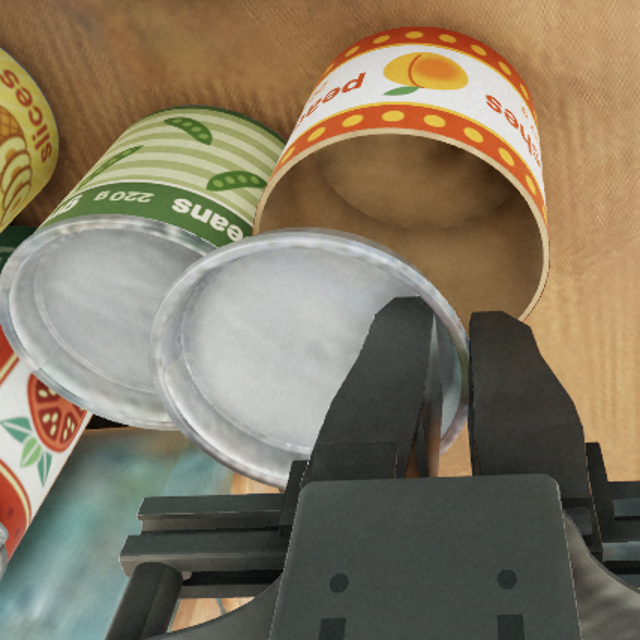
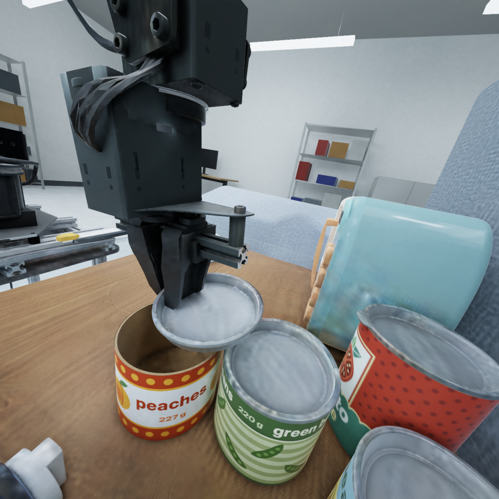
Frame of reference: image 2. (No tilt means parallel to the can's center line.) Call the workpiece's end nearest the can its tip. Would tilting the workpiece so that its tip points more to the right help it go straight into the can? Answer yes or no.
no
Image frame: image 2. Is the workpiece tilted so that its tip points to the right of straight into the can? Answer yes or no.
yes
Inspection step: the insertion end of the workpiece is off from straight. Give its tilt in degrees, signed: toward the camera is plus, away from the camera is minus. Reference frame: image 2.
-3°
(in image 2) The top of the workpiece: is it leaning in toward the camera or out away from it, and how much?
In toward the camera, 3 degrees
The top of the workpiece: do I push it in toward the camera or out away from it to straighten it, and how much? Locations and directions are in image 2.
Out away from the camera, 3 degrees
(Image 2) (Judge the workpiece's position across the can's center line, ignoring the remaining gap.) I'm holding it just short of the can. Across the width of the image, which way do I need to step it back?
To the left.
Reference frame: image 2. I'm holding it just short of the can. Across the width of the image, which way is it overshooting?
To the right.
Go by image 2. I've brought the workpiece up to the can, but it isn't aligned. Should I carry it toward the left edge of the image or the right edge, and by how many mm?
The left edge, 21.0 mm
